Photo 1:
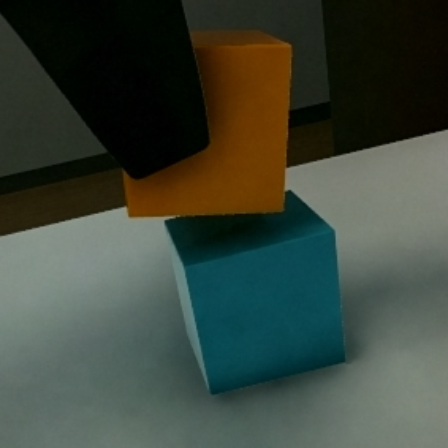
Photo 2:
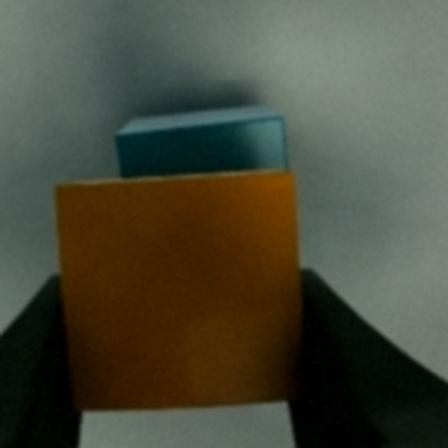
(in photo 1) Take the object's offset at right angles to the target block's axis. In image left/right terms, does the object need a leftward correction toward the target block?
No
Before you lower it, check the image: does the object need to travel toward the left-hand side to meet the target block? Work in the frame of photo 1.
No
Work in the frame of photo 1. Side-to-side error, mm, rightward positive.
-10.9 mm
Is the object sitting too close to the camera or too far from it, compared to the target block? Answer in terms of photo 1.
Too far
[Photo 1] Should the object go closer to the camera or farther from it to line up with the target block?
Closer
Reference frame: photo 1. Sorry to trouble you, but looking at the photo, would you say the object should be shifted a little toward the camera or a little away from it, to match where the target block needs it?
toward
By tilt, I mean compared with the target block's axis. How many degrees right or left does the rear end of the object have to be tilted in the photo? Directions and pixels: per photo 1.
10.1° left.
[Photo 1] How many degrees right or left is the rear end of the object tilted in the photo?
10.1° right.
